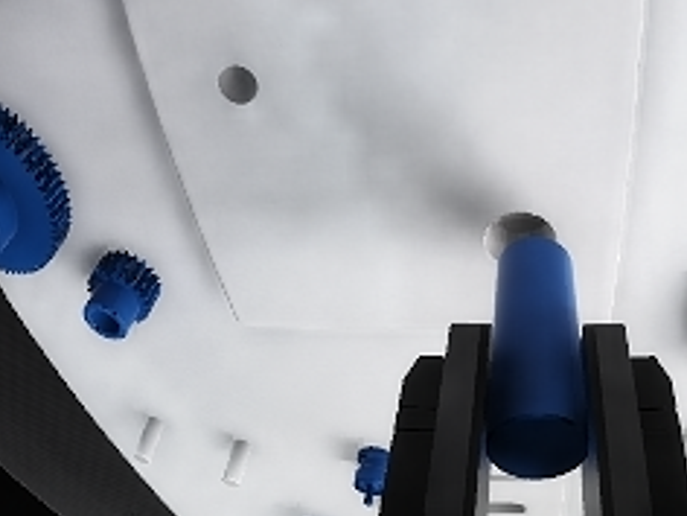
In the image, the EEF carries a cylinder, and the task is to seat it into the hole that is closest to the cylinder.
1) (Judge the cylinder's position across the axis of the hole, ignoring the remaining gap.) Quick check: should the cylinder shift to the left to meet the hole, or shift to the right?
It should shift to the left.

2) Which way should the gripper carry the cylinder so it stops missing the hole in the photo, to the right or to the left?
It should carry it to the left.

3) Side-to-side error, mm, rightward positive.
3 mm

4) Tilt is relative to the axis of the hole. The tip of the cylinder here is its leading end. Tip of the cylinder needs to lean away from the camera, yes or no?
No

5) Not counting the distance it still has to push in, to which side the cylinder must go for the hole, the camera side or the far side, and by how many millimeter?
To the far side, 5 mm.

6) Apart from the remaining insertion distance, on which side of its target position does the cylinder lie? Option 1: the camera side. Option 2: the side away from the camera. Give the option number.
1

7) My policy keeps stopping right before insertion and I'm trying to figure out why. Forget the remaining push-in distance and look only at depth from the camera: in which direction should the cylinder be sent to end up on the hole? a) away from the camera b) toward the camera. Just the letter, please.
a
